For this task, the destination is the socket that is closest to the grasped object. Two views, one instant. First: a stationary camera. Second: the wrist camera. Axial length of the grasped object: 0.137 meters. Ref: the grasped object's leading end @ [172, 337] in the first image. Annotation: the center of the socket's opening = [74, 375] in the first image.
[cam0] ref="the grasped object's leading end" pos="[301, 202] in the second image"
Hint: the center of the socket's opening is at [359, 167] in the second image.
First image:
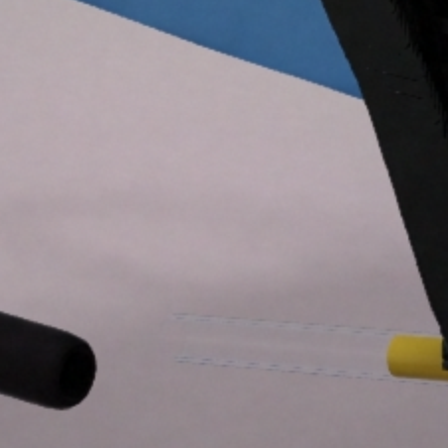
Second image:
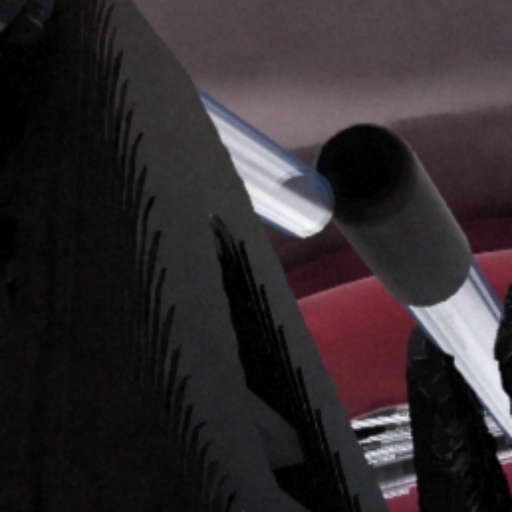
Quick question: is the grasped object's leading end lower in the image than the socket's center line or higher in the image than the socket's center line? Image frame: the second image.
lower

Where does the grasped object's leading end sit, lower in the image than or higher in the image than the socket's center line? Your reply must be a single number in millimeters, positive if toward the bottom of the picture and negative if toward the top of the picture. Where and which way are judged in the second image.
8

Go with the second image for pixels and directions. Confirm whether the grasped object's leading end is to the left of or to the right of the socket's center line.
left

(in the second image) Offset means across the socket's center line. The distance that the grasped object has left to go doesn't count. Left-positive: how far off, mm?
2 mm

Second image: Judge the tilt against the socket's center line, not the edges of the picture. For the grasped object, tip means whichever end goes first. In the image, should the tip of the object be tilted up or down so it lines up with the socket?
down

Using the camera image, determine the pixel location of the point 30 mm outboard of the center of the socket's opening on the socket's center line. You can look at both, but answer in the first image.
[280, 446]

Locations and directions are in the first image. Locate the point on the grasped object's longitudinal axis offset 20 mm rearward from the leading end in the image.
[315, 348]

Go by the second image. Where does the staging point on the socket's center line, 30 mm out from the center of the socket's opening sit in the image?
[254, 13]

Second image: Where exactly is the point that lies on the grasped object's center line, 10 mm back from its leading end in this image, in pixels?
[264, 180]

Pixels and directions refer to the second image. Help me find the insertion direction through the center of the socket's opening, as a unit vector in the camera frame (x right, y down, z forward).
[0.27, 0.41, 0.87]

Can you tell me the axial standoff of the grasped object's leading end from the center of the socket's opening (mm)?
12

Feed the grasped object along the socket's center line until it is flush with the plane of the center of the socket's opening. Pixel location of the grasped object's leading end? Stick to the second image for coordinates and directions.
[340, 252]

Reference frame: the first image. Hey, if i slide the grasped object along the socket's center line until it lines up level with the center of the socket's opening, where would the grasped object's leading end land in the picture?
[93, 311]

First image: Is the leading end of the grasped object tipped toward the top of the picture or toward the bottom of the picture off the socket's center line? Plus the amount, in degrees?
11 degrees down

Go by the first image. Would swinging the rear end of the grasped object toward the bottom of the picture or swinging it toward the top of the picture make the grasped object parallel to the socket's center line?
down
